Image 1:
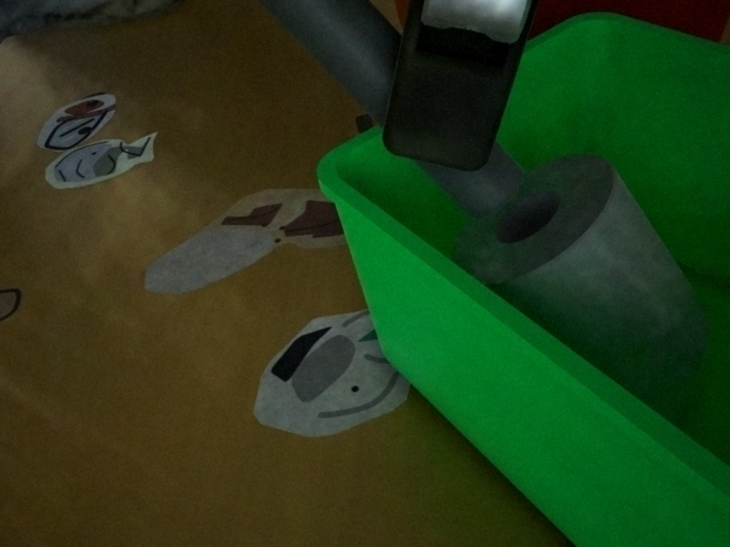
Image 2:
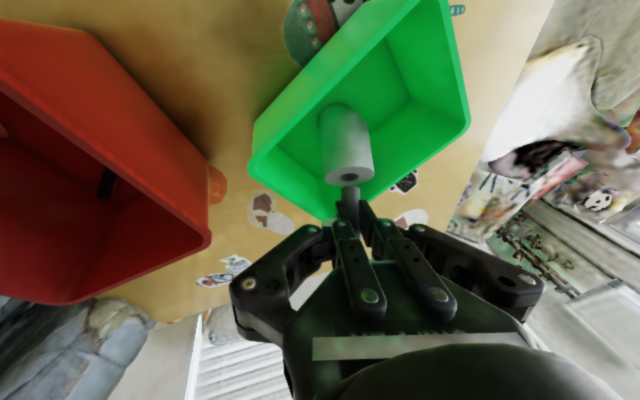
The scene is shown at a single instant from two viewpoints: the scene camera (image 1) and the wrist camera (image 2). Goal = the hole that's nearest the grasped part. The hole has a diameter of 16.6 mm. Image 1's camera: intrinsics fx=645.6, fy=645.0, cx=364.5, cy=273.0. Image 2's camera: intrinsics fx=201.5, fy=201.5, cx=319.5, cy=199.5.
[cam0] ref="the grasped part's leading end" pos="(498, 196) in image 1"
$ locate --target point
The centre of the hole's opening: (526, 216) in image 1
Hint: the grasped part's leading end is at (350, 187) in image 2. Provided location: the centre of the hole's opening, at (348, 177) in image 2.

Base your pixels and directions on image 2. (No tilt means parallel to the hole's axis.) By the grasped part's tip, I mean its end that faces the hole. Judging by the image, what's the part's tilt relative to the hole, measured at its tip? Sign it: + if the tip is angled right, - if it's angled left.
5°
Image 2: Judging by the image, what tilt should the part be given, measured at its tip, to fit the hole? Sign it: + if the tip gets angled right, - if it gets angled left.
-5°
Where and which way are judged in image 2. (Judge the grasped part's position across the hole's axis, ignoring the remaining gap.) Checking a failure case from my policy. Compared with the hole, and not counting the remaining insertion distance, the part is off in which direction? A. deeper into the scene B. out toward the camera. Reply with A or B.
A
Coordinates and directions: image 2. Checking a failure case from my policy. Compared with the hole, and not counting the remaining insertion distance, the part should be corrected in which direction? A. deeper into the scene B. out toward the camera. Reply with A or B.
B
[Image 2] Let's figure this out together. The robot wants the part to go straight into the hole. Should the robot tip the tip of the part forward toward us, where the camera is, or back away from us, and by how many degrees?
Back away from us, 5 degrees.
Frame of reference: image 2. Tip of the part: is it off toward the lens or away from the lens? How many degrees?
Toward the lens, 5°
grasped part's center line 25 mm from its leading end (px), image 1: (422, 116)
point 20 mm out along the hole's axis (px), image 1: (477, 151)
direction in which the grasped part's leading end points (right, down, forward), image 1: [0.70, 0.65, 0.29]
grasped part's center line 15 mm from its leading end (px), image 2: (350, 204)
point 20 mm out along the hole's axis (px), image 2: (351, 199)
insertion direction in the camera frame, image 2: [-0.05, -0.96, 0.29]
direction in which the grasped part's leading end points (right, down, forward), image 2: [0.01, -0.98, 0.18]
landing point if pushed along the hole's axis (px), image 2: (349, 178)
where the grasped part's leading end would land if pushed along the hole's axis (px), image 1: (518, 222)
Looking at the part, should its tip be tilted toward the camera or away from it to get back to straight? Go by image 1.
away
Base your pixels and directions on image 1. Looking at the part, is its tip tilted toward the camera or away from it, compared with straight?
toward
